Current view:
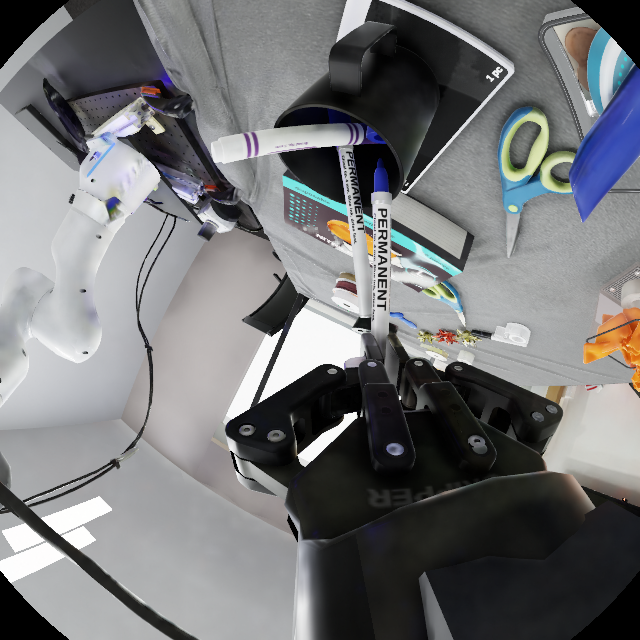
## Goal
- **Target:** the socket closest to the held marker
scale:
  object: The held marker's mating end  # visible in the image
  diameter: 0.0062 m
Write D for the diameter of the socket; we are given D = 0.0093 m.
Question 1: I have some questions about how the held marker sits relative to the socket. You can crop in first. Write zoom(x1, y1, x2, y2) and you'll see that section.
zoom(320, 120, 430, 230)
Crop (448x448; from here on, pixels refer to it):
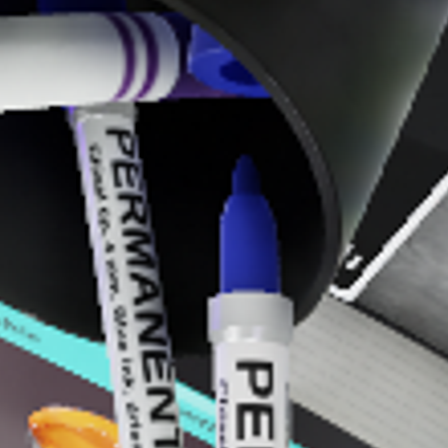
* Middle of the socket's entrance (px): (252, 74)
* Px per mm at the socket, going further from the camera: 2.6
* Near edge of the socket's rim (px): (252, 61)
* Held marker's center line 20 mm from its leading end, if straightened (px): (235, 283)
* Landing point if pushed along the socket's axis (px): (250, 67)
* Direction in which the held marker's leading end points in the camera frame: [0.00, -0.98, -0.19]
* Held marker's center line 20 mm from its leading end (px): (249, 283)
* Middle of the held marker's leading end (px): (245, 156)
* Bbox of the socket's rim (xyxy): [220, 61, 283, 86]
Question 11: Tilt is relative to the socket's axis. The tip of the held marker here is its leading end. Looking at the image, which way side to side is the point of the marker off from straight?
Left
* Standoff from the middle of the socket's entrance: 1.5 cm
